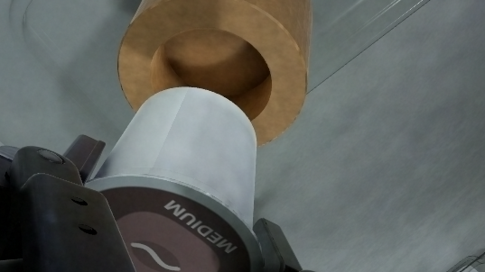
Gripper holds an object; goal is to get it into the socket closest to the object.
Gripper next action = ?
Move the object 4 mm further from the camera. Then guide it straight in.
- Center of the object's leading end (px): [194, 137]
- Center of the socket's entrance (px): [210, 82]
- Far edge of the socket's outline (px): [197, 127]
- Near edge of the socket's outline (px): [224, 30]
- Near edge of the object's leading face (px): [208, 89]
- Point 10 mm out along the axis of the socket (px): [204, 100]
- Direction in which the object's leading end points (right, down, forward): [0.19, -0.66, 0.72]
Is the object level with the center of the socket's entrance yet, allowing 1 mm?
No
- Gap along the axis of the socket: 33 mm
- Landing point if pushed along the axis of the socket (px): [213, 74]
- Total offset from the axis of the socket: 4 mm
